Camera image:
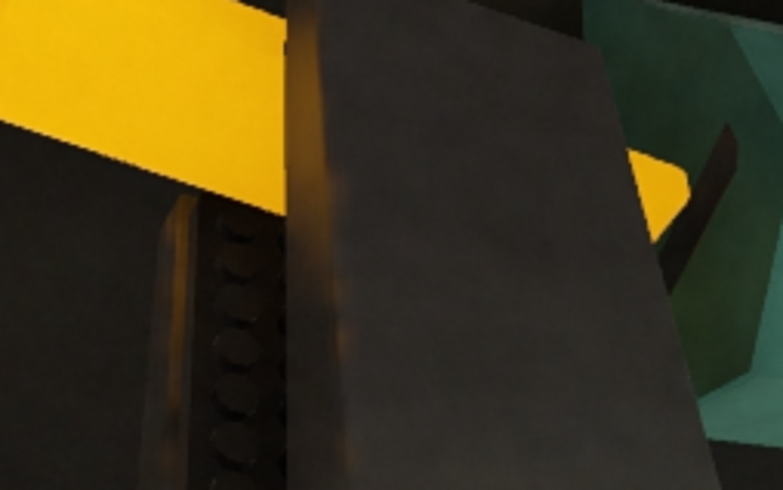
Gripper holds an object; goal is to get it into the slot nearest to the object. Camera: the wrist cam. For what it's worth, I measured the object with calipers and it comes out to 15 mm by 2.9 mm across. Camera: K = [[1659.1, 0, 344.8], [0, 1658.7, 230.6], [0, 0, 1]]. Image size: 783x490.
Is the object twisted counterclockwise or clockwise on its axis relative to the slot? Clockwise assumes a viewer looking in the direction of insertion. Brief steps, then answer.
Across its leading end, its midline runs from [589, 315] to [695, 186]
Matched to the slot, that would run from [591, 323] to [693, 178]
So it's rolled about 7° clockwise
Answer: clockwise

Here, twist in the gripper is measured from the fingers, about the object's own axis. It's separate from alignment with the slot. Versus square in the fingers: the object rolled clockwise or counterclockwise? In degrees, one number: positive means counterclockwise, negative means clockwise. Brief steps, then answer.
Across its leading end, its midline runs from [589, 315] to [695, 186]
Square in the fingers, that would run from [589, 313] to [695, 188]
So it's rolled about 2° counterclockwise
Answer: 2

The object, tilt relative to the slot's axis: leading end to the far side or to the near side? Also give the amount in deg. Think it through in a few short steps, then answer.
If it were straight, the object would be seen about 65° from end-on
It's seen about 64° from end-on
Its rear end leans 65 - 64 = 1° to the near side, so its leading end points to the far side
Answer: far side, 1°

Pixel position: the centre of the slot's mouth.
[687, 230]

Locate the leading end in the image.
[640, 253]

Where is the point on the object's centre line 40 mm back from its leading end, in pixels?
[139, 74]

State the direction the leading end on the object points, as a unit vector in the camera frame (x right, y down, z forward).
[0.91, 0.31, 0.28]

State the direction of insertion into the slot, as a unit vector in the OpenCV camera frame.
[0.95, 0.14, 0.26]

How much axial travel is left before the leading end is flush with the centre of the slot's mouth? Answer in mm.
3.5 mm

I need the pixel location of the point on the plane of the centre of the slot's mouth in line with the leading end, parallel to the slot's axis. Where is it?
[682, 259]

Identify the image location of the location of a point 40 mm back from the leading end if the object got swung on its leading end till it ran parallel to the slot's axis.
[113, 172]

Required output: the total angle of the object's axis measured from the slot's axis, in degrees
10°
